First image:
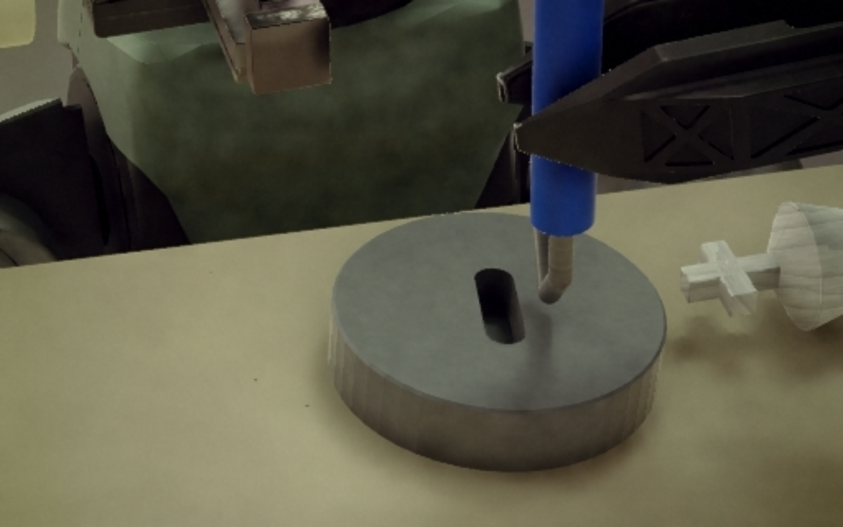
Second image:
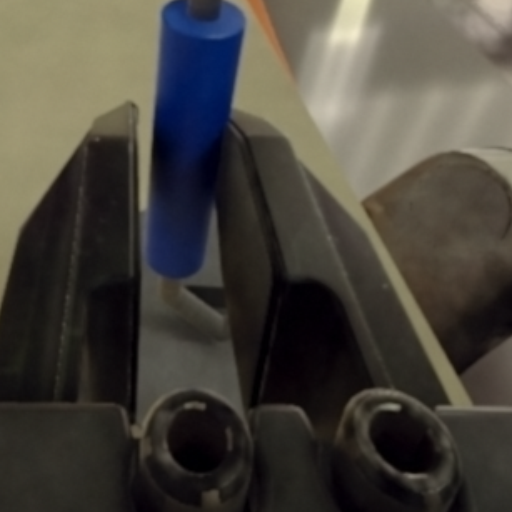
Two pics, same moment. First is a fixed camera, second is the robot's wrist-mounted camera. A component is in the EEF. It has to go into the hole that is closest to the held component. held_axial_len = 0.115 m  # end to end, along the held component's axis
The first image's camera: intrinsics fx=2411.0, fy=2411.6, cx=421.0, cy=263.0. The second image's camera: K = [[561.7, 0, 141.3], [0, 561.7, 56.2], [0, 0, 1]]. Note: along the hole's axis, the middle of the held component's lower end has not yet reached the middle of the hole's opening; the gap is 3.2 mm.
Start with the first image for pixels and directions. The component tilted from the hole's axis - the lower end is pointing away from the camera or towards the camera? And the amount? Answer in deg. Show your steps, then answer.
If it were straight, the component would be seen about 54° from end-on
It's seen about 54° from end-on
Its top leans 54 - 54 = 0°
Answer: 0 degrees
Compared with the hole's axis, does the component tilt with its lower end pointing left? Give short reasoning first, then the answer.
Lower end at (549, 302)
50 mm back along its center line: (554, 97)
If it were straight, that would be at (575, 99)
The difference has a component of 21.1 px left
At about 5.05 px/mm, that's 21.1 / 5.05 = 4.2 mm
Its top leans asin(4.2 / 50) = 5° that way, so its lower end points right
Answer: no
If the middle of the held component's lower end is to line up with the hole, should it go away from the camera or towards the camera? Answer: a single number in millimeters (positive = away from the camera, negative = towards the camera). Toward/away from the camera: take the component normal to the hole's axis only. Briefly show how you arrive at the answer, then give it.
The first image: lower end at (549, 302), hole at (499, 305)
The second image: lower end at (219, 336), hole at (229, 303)
Let g be the gap along the axis, d the offset away from the first image's camera, and s the offset to the right in the first image
s ≈ 10.3 mm
In the first image it looks 1.9 mm out along the axis: 0.81 g + 0.59 d - 0.01 s = 1.9
In the second image it looks -0.4 mm across the axis (right is positive): 1.0 d + 0.06 s = -0.4
Solving: g = 3.2 mm, d = -1.0 mm
Answer: 1.0
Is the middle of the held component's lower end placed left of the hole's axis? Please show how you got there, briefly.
Lower end at (549, 302), hole at (499, 305)
Gap along the axis ≈ 3.2 mm
Pushed straight in, it lands at (547, 314)
Its miss has a component of 48.7 px right
Scale that way ≈ 4.74 px/mm
Offset = 48.7 / 4.74 = 10.3 mm
Answer: no
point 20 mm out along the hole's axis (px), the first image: (508, 227)
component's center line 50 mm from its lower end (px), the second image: (253, 186)
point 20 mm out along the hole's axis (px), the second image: (239, 258)
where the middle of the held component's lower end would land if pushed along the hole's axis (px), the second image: (218, 342)
